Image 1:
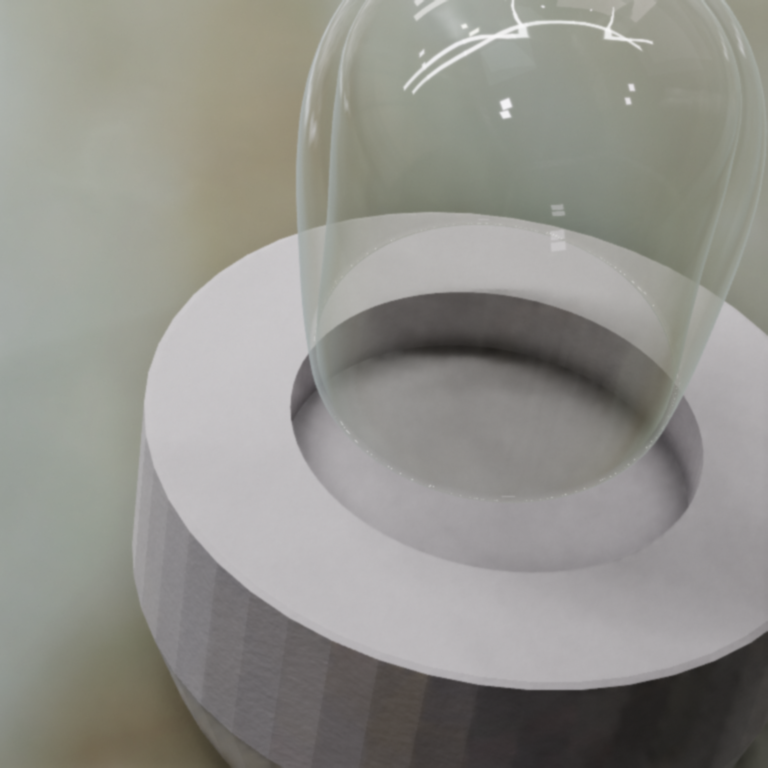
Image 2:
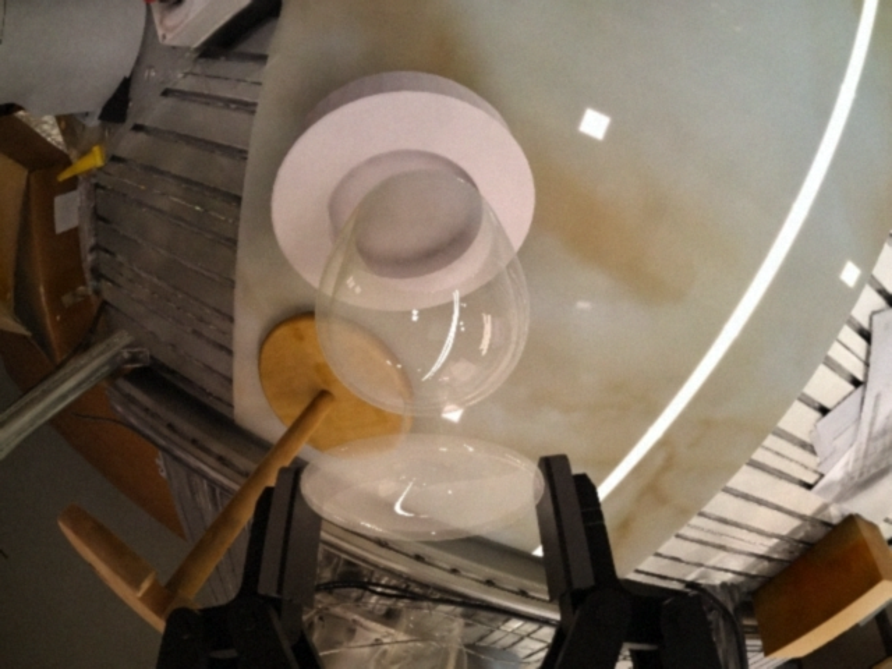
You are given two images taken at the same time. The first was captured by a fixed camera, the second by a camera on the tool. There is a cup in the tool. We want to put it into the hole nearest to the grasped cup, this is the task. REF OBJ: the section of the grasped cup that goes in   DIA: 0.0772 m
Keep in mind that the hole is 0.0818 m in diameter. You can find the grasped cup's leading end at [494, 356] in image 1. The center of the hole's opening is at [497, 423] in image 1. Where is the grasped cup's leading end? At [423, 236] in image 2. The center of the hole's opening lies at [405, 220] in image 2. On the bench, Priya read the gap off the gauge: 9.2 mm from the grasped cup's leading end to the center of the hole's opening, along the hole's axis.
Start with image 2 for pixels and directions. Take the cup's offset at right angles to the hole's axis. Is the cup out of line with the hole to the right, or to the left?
right
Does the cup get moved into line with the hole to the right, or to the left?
left
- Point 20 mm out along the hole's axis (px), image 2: [407, 244]
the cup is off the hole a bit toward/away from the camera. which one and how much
away, 4.6 mm
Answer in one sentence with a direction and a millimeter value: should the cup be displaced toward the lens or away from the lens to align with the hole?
It should be displaced 4.6 mm toward the lens.
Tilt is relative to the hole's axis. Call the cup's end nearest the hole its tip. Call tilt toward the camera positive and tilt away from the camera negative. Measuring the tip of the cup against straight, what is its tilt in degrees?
-8°
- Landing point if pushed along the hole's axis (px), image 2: [421, 225]
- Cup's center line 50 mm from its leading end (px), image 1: [524, 176]
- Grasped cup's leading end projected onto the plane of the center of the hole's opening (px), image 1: [487, 391]
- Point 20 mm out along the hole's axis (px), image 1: [514, 345]
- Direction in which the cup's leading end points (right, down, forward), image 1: [-0.07, 0.64, 0.76]
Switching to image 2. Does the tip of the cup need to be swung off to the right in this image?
No.
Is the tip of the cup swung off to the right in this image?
Yes.
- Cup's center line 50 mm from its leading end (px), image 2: [422, 296]
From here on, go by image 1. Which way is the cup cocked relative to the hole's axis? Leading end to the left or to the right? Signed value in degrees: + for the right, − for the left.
1
